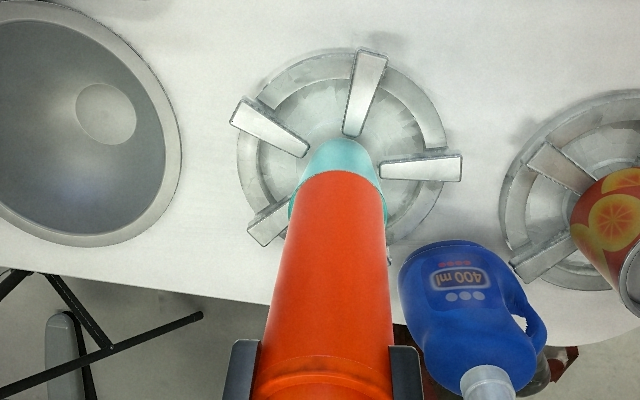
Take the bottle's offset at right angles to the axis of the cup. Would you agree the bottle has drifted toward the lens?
Yes
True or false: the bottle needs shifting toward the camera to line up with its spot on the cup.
False
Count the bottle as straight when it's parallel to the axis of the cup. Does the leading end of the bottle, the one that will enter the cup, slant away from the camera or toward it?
toward
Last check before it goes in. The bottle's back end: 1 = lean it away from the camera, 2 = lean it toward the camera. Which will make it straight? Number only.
2
